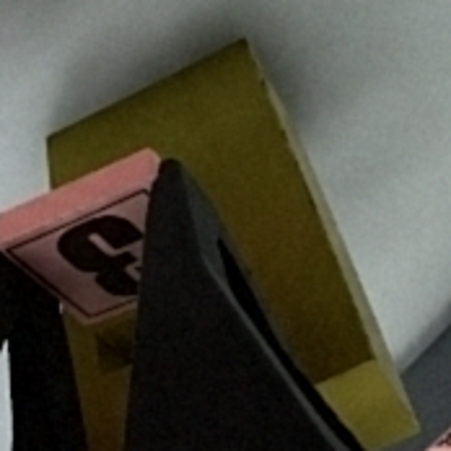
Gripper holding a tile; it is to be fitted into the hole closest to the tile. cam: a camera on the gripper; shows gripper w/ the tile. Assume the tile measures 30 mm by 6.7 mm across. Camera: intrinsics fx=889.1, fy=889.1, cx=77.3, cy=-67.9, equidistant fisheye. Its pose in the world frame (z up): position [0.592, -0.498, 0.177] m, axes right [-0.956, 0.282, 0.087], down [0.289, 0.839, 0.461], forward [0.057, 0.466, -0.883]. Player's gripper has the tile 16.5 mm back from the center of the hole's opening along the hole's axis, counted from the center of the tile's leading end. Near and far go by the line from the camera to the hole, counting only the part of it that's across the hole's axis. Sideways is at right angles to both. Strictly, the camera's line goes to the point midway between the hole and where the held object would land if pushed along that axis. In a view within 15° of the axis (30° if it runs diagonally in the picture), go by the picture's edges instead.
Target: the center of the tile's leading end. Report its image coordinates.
(156, 283)
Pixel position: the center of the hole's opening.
(175, 322)
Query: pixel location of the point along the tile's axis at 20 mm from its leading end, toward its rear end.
(100, 230)
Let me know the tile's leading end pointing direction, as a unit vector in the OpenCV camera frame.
[0.52, 0.69, 0.50]
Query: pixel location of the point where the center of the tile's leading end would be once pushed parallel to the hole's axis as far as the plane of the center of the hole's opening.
(194, 326)
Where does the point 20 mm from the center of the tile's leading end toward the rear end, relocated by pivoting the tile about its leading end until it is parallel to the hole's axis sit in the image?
(103, 221)
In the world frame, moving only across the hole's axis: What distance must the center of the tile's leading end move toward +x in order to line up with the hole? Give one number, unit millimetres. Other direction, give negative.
+3.6
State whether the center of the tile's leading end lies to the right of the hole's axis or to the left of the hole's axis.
right
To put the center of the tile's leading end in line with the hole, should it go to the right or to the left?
left
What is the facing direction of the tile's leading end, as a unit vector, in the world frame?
[-0.27, 0.96, -0.07]
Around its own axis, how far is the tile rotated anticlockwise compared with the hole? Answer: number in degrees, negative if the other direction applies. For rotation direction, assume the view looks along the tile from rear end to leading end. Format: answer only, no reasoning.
-4
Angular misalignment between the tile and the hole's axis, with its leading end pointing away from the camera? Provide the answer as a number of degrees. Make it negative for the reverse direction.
+3
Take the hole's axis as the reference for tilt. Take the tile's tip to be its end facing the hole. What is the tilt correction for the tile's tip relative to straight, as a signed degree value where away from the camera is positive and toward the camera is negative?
-3°
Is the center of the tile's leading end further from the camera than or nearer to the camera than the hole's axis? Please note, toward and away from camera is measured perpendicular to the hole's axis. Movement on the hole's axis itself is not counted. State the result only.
nearer
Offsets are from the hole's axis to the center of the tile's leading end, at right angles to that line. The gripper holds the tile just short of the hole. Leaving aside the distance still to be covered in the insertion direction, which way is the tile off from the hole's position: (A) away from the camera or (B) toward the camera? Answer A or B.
B
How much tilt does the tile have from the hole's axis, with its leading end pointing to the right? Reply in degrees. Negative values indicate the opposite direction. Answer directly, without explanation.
+4
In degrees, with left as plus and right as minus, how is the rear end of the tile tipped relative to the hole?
+4°
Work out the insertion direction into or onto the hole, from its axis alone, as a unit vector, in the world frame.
[-0.23, 0.97, 0.00]
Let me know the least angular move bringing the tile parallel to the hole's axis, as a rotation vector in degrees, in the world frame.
[4, 1, -2]
